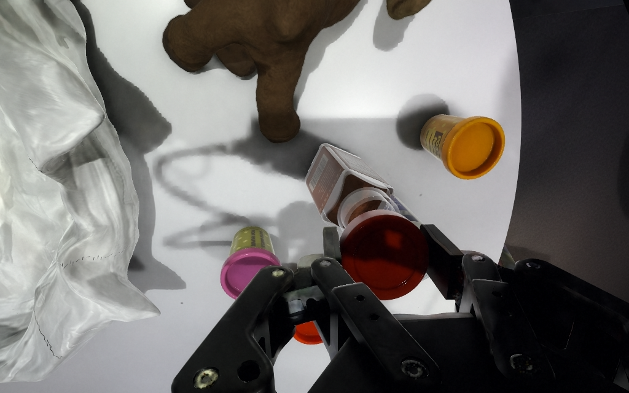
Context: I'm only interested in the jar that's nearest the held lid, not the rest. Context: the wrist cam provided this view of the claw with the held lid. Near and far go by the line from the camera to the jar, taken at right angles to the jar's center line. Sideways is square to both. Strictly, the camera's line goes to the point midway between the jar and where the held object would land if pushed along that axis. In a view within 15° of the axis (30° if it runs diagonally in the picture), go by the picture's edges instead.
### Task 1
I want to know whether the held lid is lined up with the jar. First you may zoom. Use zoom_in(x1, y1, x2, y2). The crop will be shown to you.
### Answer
zoom_in(310, 180, 470, 340)
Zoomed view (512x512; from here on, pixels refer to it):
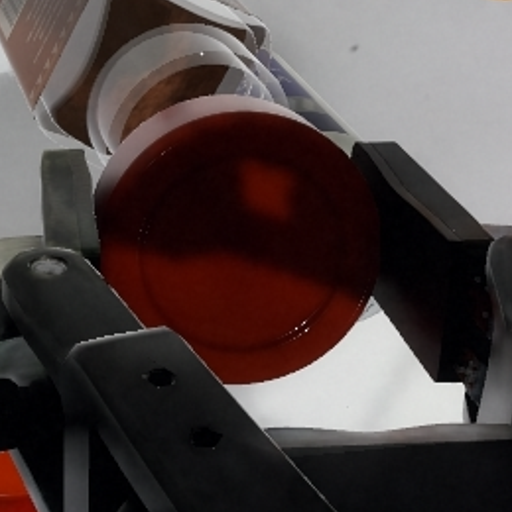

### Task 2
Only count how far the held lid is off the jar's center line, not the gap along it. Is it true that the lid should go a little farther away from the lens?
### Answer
Yes

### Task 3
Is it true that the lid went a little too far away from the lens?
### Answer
No
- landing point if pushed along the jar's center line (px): [159, 133]

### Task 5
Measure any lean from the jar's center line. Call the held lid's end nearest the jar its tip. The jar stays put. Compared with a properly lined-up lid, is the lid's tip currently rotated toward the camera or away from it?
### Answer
The tip is rotated 19° away from the camera.

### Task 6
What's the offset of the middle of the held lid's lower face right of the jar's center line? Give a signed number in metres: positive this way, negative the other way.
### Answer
-0.0056

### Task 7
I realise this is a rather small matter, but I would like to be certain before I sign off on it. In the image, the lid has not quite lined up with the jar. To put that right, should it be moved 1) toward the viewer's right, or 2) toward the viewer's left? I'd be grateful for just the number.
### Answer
1

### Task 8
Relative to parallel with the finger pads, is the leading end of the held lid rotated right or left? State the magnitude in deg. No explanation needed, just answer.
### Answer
0°
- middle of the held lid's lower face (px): [221, 225]
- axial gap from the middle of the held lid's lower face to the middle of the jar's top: 0.0323 m
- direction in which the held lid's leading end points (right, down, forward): [-0.01, -0.14, 0.99]
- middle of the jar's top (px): [200, 140]
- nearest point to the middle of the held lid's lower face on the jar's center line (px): [268, 232]
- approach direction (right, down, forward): [-0.19, -0.40, 0.90]
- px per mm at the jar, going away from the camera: 4.2
